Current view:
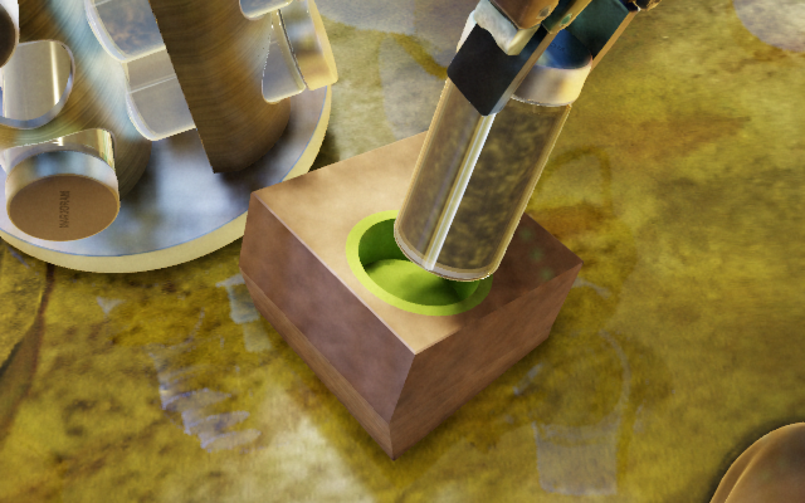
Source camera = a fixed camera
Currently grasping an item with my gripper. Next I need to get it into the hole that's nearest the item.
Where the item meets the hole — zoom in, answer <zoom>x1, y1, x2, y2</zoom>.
<zoom>290, 70, 630, 410</zoom>
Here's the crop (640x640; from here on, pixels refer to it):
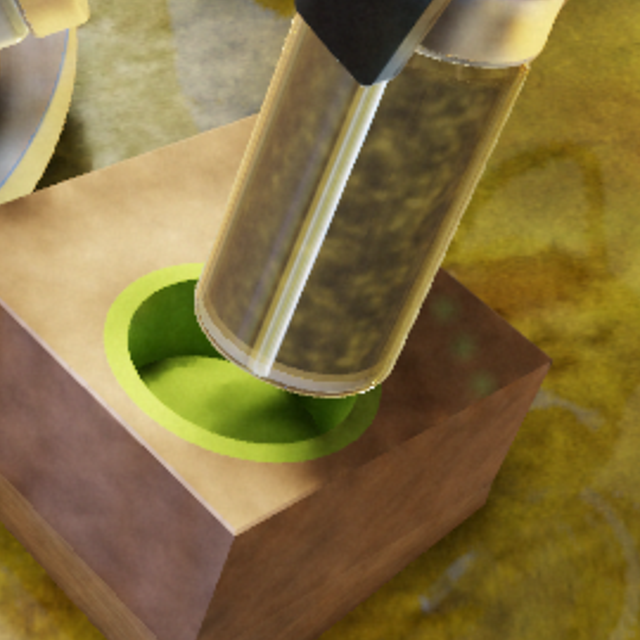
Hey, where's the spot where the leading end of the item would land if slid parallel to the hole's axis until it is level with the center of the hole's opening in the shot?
[281, 360]
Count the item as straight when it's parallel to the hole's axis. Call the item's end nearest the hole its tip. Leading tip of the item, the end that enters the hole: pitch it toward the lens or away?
Away
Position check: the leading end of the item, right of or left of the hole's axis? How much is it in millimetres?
right, 8 mm
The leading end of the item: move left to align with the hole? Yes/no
yes
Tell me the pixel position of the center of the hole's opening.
[244, 357]
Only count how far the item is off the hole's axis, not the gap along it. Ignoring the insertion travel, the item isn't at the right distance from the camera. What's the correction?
Bring it closer to the camera.
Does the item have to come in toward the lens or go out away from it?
in
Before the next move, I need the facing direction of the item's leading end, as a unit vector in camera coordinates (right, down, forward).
[-0.29, 0.77, 0.57]
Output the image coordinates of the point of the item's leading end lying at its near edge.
[272, 390]
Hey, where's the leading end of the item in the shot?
[291, 334]
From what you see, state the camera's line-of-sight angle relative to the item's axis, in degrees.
56 degrees
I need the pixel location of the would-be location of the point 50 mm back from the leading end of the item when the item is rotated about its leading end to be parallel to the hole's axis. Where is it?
[362, 141]
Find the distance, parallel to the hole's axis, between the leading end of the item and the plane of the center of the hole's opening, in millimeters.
7 mm
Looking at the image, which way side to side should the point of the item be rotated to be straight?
Right
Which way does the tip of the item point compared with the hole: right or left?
Left
